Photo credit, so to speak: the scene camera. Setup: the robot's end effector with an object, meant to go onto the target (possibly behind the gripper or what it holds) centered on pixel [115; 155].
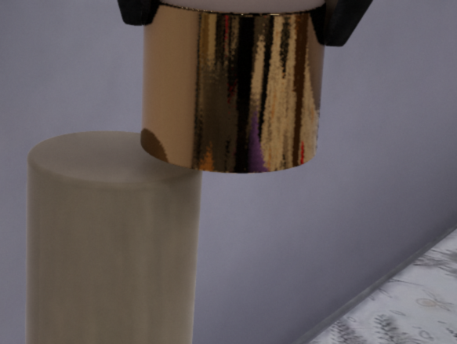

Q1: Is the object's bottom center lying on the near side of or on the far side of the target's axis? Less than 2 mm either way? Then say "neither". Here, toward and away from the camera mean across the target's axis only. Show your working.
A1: Bottom at (228, 145), target at (115, 155)
Gap along the axis ≈ 5.2 mm
Pushed straight on, it lands at (227, 165)
Its miss has a component of 4.3 px to the near side
Scale that way ≈ 1.29 px/mm
Offset = 4.3 / 1.29 = 3.3 mm
=> near side

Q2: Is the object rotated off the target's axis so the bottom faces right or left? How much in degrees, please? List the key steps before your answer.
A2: Bottom at (228, 145)
30 mm back along its center line: (235, 22)
If it were straight, that would be at (237, 22)
The difference has a component of 2.3 px left
At about 4.28 px/mm, that's 2.3 / 4.28 = 0.5 mm
Its top leans asin(0.5 / 30) = 1° that way, so its bottom points right
=> right, 1°

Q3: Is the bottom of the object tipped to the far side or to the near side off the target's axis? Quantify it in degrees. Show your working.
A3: If it were straight, the object would be seen about 73° from end-on
It's seen about 73° from end-on
Its top leans 73 - 73 = 0°
=> 0°
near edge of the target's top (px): (110, 184)
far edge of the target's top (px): (120, 129)
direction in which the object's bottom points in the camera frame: [-0.05, 0.93, 0.36]
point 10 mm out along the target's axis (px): (116, 115)
